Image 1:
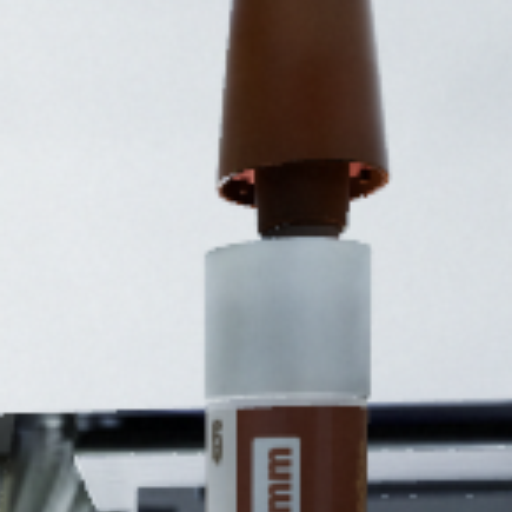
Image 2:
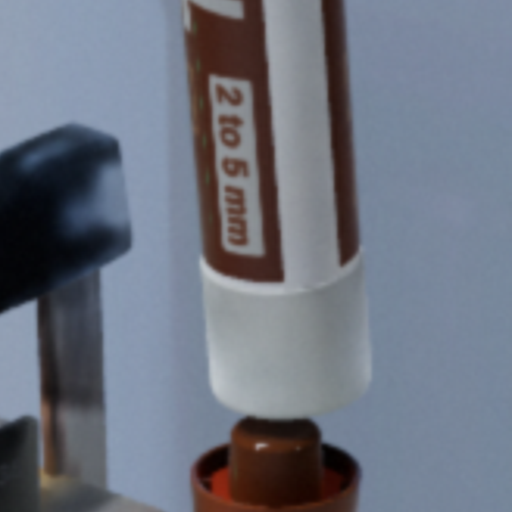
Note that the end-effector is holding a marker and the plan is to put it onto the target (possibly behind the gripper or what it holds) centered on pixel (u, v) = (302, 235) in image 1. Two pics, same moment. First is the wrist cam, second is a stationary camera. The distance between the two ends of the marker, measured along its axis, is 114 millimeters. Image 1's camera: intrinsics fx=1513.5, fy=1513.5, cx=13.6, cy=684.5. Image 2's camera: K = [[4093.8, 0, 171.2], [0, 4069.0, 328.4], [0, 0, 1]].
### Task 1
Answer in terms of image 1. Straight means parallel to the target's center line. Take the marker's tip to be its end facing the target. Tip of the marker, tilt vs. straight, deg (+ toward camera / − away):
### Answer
5°
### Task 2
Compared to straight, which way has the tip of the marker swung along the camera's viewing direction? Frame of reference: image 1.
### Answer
Toward the camera
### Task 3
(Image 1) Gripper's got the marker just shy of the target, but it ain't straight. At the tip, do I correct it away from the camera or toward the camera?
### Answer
Away
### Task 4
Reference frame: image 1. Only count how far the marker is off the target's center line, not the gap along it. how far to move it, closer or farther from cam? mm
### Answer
farther, 5.7 mm
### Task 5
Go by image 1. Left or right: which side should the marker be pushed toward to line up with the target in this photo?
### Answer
right
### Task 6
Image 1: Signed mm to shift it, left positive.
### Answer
-1.7 mm
